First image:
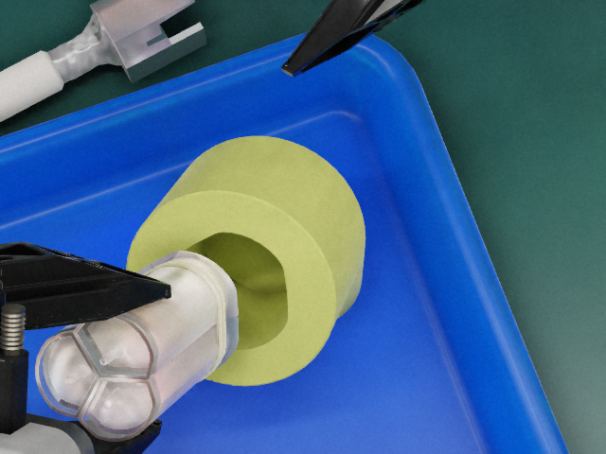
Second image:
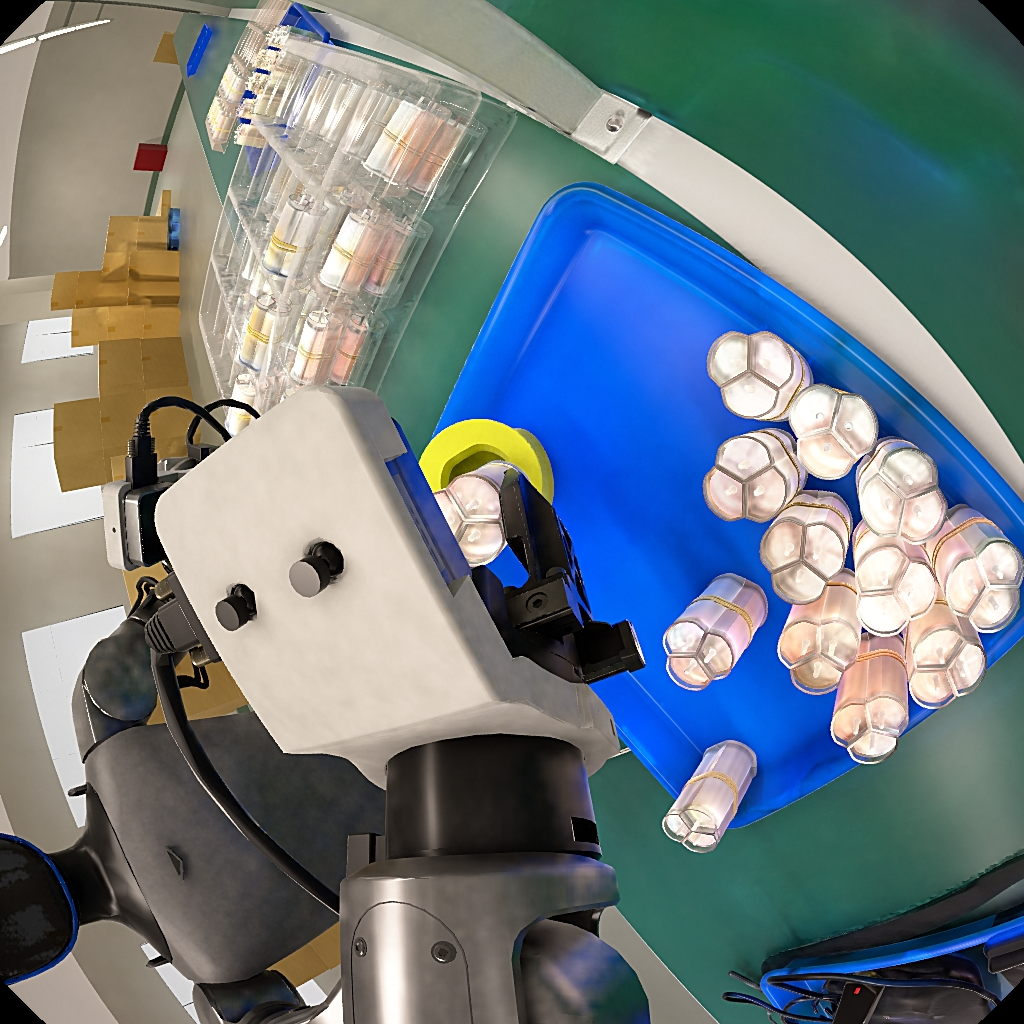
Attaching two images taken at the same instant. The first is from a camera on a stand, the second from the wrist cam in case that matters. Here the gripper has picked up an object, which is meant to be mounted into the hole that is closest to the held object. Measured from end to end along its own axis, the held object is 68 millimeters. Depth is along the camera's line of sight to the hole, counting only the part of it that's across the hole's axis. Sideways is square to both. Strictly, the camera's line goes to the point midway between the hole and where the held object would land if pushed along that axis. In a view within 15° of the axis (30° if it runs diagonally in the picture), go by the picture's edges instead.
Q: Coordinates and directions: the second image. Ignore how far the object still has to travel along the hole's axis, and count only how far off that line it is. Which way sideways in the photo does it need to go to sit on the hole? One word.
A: left

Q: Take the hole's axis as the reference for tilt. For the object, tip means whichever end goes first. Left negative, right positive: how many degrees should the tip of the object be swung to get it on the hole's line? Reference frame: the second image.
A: -10°

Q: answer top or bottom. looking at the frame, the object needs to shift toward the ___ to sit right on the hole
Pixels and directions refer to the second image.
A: top

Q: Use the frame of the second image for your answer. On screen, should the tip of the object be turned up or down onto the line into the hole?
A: down
